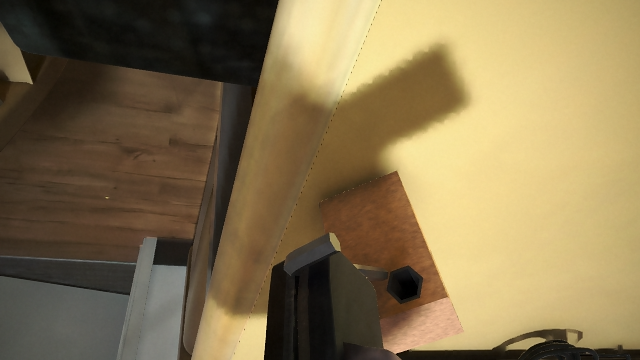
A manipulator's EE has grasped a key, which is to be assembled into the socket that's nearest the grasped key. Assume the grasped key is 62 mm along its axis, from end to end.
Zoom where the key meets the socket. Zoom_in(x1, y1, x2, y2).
zoom_in(340, 220, 460, 340)
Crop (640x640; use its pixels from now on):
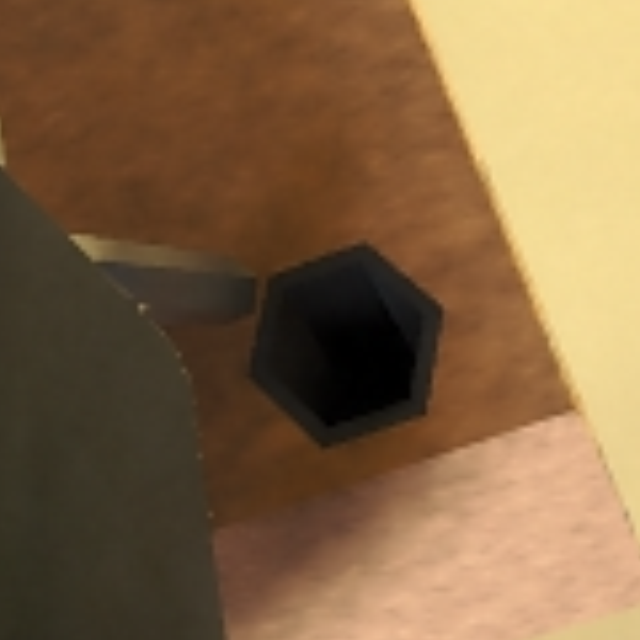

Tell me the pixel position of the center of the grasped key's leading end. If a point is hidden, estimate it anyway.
(226, 291)

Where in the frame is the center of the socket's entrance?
(344, 342)

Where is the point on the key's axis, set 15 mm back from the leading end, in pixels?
(139, 283)

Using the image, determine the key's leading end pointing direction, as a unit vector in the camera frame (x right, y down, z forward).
[0.46, 0.23, 0.86]

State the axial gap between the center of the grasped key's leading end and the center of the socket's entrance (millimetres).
1.6 mm

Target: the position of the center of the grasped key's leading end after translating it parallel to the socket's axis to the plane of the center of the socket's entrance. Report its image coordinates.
(234, 302)

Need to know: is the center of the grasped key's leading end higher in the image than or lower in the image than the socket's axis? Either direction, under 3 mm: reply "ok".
higher

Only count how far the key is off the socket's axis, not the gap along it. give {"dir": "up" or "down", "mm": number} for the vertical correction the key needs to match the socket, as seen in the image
{"dir": "down", "mm": 4.0}

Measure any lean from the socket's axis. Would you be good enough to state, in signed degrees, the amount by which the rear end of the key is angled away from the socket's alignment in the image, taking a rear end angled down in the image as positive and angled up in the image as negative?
+22°

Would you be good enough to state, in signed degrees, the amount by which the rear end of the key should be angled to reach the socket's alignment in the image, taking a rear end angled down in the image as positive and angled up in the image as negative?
-22°

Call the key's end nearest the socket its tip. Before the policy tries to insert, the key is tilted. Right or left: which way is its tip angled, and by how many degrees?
Right, 6 degrees

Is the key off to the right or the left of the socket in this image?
The left

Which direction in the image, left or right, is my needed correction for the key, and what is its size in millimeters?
Right, 6.5 mm
